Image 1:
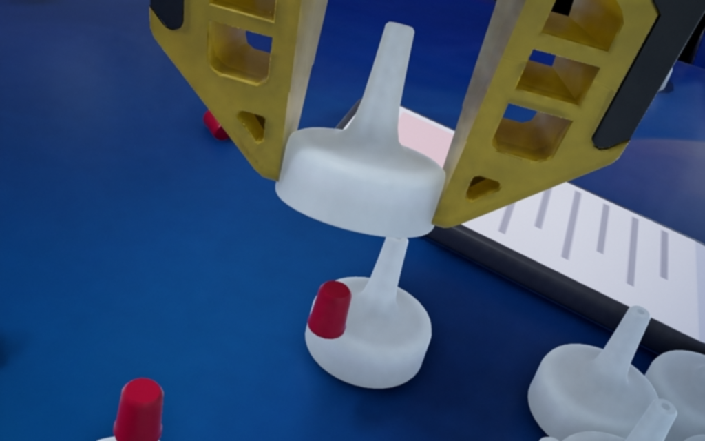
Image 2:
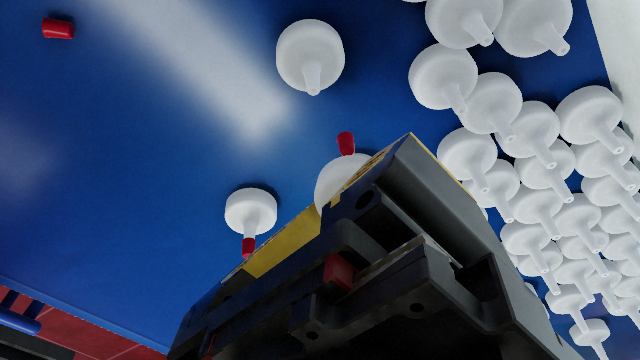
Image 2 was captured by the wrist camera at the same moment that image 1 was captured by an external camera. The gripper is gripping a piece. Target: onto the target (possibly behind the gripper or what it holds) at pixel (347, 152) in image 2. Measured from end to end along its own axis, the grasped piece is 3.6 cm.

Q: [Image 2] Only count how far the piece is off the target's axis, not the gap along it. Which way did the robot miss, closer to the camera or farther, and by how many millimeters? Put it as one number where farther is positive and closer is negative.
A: +2 mm
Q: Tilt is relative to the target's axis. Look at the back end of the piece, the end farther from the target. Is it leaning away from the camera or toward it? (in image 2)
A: Toward it
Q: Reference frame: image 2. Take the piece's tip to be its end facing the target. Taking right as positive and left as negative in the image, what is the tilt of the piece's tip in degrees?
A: 9.8°
